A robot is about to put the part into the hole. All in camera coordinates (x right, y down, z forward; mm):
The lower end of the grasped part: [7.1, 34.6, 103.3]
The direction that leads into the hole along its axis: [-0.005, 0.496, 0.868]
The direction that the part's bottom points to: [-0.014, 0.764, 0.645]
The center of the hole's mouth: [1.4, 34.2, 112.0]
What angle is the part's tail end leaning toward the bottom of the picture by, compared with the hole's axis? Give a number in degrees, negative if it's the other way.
-20

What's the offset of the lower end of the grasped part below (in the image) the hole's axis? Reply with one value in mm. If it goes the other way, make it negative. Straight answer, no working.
4.7

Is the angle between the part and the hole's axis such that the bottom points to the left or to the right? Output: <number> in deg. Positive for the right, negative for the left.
-1

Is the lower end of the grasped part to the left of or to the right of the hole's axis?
Right
